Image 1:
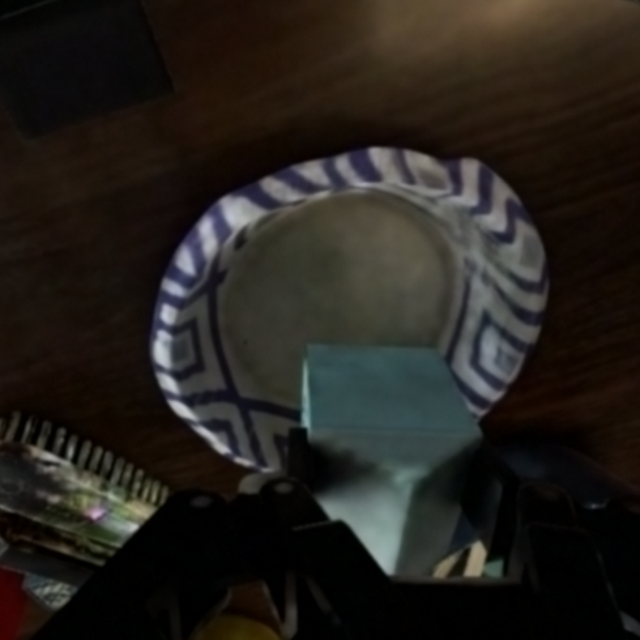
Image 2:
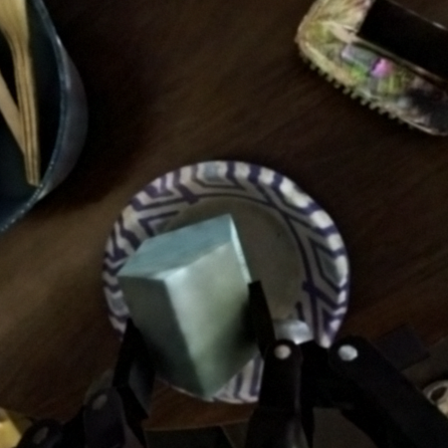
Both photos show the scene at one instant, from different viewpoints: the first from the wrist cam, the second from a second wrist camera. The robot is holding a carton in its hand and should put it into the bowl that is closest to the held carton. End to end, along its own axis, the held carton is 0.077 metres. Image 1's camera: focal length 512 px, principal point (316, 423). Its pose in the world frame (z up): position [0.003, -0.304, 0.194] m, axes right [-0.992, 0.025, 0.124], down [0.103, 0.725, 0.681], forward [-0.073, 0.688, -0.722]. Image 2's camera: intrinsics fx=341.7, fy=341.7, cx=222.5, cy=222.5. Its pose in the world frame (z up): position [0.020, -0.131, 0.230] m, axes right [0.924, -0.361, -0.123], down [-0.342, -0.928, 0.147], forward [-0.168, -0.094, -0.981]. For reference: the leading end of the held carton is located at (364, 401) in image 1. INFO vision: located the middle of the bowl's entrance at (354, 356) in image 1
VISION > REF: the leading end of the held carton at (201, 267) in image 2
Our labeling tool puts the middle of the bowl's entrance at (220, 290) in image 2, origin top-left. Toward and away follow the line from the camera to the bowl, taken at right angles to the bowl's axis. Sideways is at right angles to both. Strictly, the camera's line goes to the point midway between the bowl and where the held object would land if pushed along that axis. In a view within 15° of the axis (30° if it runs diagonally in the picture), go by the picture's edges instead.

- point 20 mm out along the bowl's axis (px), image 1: (364, 389)
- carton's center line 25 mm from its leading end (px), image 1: (372, 440)
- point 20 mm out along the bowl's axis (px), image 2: (215, 303)
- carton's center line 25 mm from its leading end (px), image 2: (198, 284)
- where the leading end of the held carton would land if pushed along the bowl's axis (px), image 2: (203, 264)
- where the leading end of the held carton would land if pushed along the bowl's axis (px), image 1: (361, 391)
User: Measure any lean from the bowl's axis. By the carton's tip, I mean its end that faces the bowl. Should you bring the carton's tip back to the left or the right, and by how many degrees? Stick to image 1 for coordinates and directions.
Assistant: The left, 3°
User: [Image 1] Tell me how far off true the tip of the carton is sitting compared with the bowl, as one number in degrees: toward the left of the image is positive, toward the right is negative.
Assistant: -3°
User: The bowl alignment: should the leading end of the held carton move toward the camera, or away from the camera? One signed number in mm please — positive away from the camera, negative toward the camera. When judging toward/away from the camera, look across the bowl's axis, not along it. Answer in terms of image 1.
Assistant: -18.5
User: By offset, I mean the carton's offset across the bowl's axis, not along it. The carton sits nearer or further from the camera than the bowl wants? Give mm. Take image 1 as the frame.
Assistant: Further, 18.5 mm.
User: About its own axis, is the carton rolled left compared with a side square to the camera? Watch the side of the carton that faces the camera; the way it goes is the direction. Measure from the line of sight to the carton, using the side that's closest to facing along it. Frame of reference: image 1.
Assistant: no
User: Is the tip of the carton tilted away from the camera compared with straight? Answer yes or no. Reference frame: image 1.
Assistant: yes
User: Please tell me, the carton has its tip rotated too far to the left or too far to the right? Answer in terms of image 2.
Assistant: Too far to the left.
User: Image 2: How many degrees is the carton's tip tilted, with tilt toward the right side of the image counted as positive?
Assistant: -8°
